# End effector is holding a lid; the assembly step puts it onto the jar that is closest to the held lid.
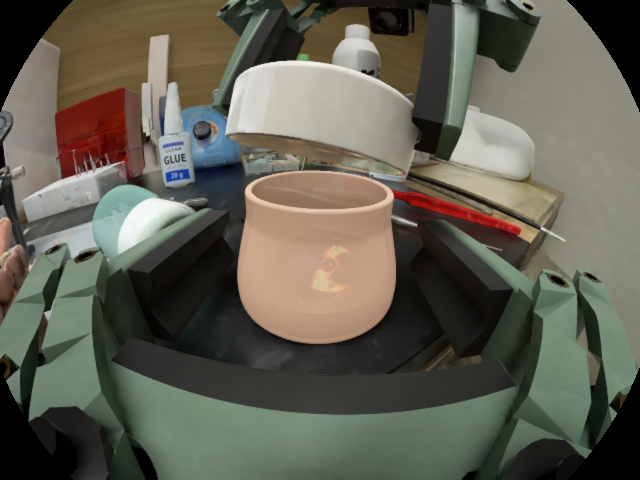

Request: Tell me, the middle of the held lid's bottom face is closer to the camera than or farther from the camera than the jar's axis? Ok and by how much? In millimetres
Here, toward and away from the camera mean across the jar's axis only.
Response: closer, 2.6 mm
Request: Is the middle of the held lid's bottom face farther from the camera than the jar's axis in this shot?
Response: no
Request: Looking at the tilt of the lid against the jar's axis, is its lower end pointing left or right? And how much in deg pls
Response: left, 10.5°
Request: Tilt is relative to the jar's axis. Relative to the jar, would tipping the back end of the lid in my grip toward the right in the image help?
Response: No
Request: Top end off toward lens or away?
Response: away
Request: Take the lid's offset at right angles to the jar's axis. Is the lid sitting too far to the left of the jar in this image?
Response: Yes
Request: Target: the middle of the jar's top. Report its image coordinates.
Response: [319, 185]
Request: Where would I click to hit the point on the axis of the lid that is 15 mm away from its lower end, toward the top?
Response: [326, 110]
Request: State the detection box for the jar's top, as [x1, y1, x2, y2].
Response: [245, 170, 393, 212]
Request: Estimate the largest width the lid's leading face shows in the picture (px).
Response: 186 px
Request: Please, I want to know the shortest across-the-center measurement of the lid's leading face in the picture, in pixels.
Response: 17 px
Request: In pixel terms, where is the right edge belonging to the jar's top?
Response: [392, 188]
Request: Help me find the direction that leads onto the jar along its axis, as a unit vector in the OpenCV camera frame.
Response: [-0.03, 0.88, 0.47]
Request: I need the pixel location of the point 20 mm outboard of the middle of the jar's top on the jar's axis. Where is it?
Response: [321, 125]
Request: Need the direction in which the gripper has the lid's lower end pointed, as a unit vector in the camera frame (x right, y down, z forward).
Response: [-0.21, 0.94, 0.26]
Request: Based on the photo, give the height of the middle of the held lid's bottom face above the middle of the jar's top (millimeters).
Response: 10.6 mm
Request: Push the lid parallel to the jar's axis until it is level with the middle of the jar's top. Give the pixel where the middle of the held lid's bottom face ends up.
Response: [314, 186]
